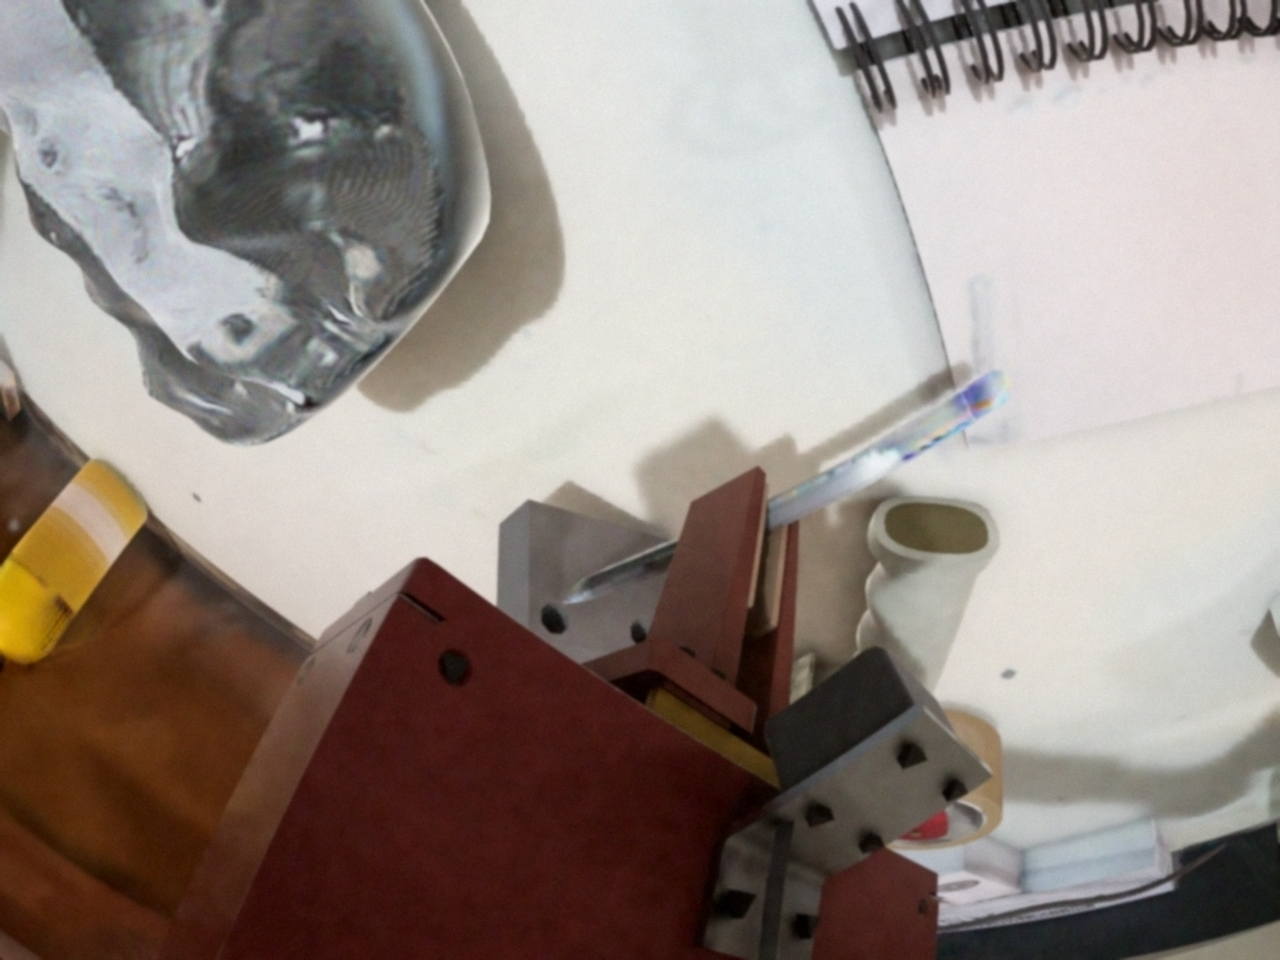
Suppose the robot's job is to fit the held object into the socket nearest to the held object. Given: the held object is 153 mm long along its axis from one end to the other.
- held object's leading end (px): x=561, y=601
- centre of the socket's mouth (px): x=555, y=618
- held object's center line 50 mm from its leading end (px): x=667, y=552
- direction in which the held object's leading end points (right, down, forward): [-0.68, 0.40, 0.61]
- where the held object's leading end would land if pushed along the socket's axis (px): x=556, y=604
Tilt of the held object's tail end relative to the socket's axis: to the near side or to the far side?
far side
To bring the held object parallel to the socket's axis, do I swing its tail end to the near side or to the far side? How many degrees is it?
near side, 3°
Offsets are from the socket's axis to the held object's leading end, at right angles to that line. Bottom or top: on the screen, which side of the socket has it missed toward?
top
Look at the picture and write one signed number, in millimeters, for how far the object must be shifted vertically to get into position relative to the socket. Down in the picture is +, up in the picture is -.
+4.0 mm
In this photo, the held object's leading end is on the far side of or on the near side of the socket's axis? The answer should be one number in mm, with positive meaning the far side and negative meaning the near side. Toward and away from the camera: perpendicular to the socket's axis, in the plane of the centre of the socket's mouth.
3.3
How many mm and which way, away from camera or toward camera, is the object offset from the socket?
3.3 mm away from the camera.
